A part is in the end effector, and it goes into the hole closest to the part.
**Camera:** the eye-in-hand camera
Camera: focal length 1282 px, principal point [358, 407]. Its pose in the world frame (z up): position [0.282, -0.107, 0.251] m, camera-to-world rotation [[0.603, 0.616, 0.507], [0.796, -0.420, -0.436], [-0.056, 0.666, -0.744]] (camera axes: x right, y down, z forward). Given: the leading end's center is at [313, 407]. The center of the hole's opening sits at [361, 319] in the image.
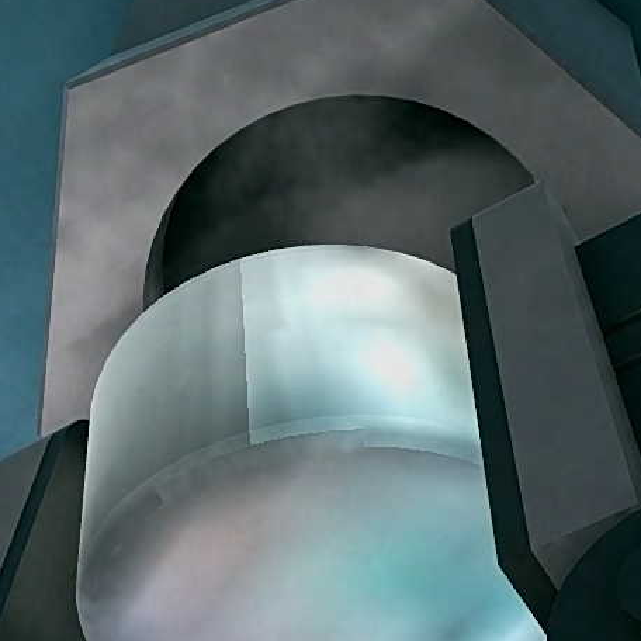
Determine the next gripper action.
Swing the part's back end 7° to the left and 24° nearer to the camera, pivoting on its leading end. Move the part 0.35 cm to the right and 0.29 cm nearer to the camera. Then guide it straight in.

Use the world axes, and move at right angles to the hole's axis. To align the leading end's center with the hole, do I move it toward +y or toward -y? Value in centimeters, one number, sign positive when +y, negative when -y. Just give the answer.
0.44

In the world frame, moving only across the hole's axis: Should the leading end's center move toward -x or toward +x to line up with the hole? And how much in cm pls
0.01 cm +x

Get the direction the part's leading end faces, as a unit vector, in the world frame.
[-0.16, -0.10, -0.98]

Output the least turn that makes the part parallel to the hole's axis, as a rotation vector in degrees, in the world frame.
[-10, -23, 4]
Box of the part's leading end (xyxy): [91, 233, 527, 544]
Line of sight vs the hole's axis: 17°
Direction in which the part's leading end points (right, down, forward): [-0.12, -0.71, 0.70]
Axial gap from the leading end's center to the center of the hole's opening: 1.28 cm
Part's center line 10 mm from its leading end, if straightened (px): [309, 461]
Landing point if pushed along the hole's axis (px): [318, 351]
